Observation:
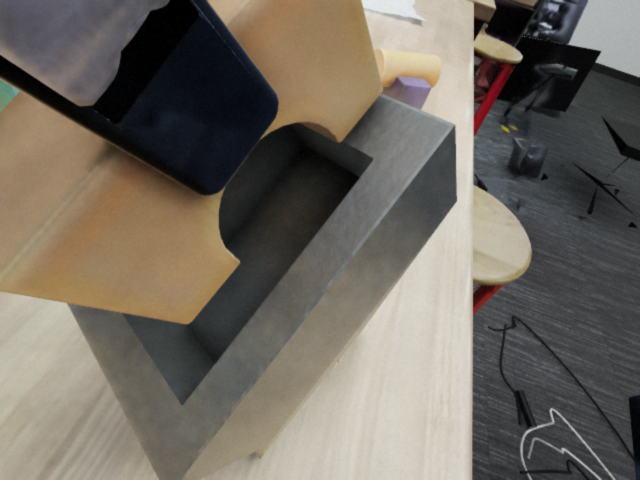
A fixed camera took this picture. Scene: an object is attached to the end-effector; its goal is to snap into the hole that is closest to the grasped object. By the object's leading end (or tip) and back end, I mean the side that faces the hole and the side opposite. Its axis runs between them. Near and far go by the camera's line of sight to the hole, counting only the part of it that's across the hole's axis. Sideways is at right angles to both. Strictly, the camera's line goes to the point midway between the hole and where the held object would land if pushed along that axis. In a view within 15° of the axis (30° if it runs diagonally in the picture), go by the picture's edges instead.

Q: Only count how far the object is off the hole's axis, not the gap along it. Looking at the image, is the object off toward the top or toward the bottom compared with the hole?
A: It's off toward the top of the image.
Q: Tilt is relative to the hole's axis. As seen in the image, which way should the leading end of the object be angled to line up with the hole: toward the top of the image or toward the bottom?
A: top
